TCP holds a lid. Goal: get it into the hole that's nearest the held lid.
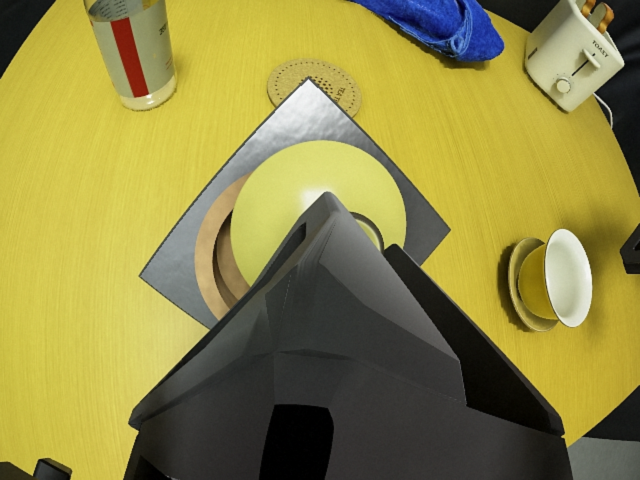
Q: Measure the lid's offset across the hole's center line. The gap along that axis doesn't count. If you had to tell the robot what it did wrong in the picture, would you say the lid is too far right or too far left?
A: I'd say it's too far right.

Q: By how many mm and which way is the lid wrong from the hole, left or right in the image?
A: 9.8 mm right

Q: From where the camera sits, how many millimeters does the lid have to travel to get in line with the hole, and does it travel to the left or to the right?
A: 9.8 mm, to the left

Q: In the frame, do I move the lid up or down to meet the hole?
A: down

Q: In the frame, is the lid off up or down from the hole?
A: up

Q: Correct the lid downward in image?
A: Yes
